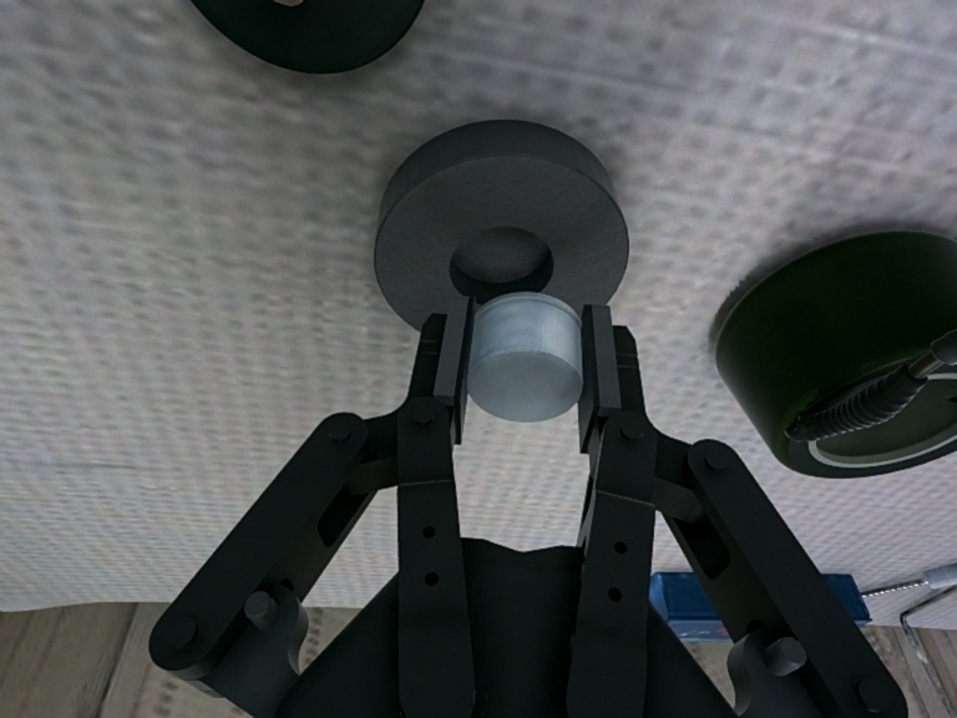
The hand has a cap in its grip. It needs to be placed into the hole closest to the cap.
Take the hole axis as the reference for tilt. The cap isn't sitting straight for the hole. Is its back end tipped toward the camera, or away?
Toward

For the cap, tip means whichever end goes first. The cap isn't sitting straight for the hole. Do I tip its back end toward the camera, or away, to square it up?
Away

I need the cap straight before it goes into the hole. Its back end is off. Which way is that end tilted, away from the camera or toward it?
Toward the camera.

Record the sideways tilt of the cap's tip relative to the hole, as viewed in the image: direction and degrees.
Right, 6.2°

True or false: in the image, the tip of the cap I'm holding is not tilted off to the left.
True

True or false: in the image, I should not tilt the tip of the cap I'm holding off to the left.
False

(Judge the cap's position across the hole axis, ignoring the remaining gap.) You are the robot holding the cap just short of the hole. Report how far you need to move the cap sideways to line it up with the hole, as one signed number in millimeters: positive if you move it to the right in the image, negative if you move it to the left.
-5.7 mm
